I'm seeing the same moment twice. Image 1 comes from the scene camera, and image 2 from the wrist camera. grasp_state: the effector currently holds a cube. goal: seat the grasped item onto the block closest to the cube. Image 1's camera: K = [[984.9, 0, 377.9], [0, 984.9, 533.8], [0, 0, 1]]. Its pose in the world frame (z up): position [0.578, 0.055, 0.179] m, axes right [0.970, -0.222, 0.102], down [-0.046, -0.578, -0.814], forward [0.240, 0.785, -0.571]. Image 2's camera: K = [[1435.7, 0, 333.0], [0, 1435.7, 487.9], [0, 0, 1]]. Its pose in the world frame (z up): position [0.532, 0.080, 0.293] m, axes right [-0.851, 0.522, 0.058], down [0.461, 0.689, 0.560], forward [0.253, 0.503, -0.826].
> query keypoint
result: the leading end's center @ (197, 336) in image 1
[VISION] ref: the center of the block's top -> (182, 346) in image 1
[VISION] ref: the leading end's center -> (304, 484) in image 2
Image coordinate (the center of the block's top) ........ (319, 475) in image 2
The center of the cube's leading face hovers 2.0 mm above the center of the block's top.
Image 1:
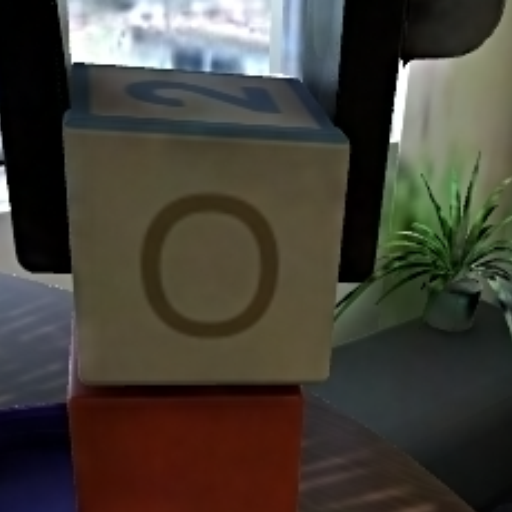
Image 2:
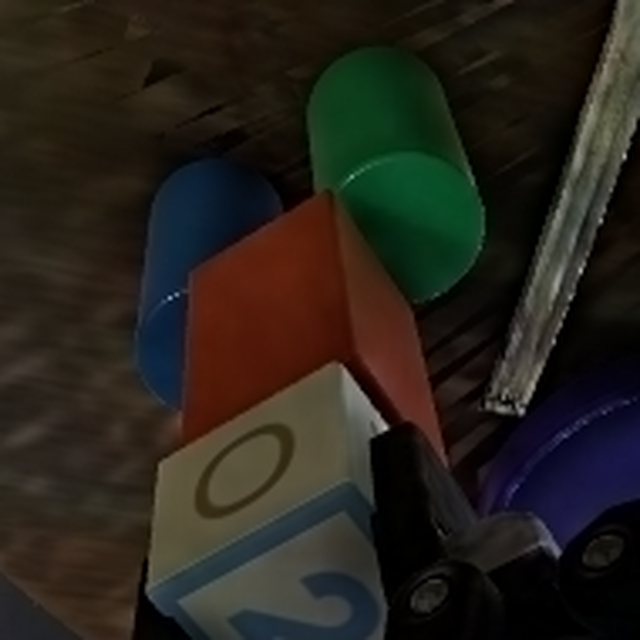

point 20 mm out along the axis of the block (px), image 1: (180, 199)
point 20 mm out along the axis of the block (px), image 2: (327, 558)
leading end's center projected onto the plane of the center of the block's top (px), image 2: (304, 476)
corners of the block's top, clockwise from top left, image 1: (71, 303), (275, 304), (307, 396), (65, 399)
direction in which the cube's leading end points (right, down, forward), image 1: [-0.11, 0.81, 0.57]
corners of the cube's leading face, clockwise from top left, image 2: (154, 460), (338, 354), (449, 507), (275, 600)
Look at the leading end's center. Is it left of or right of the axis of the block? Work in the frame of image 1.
right
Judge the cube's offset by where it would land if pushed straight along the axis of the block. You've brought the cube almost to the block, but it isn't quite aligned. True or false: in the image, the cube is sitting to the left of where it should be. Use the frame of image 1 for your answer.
False
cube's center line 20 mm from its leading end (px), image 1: (198, 186)
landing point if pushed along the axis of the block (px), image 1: (197, 350)
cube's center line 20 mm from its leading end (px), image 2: (309, 569)
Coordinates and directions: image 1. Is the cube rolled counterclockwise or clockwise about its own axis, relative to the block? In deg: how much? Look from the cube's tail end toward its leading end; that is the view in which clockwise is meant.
1° counterclockwise
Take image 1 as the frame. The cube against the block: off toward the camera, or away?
toward the camera
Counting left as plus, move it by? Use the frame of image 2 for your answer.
-2 mm
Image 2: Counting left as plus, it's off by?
2 mm
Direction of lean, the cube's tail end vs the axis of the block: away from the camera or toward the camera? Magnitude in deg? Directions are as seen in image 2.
0°
